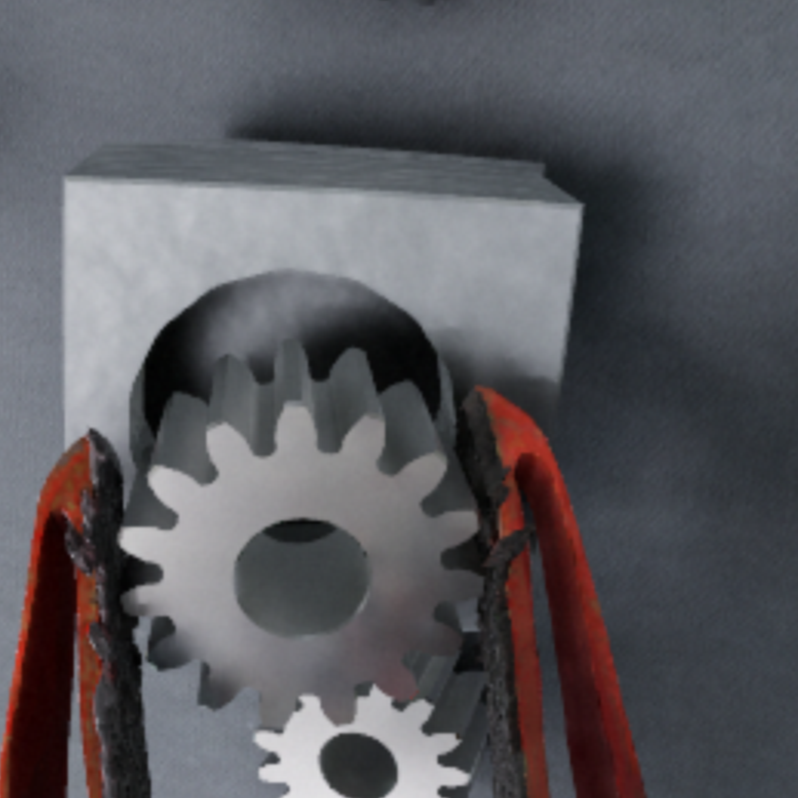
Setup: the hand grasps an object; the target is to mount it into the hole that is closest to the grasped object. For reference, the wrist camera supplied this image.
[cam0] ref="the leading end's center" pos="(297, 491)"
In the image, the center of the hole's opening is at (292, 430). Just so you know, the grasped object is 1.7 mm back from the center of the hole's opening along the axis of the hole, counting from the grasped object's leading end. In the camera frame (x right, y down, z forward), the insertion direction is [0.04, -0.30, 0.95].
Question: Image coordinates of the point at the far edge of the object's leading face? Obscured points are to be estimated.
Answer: (300, 628)

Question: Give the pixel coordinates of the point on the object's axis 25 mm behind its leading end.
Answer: (302, 581)

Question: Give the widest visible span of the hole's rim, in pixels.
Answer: 328 px

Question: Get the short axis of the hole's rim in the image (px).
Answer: 303 px

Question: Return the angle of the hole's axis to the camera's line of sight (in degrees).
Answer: 22.1°

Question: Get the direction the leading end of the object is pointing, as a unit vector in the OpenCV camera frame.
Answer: [0.02, -0.28, 0.96]

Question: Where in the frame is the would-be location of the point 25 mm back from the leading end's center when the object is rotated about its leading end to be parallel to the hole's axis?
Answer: (299, 585)

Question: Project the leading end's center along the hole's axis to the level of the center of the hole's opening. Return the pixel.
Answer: (297, 486)

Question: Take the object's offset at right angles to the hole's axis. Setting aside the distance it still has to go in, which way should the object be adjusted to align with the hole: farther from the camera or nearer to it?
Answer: Nearer

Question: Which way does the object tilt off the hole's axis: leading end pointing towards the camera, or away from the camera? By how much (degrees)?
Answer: away, 1.4°
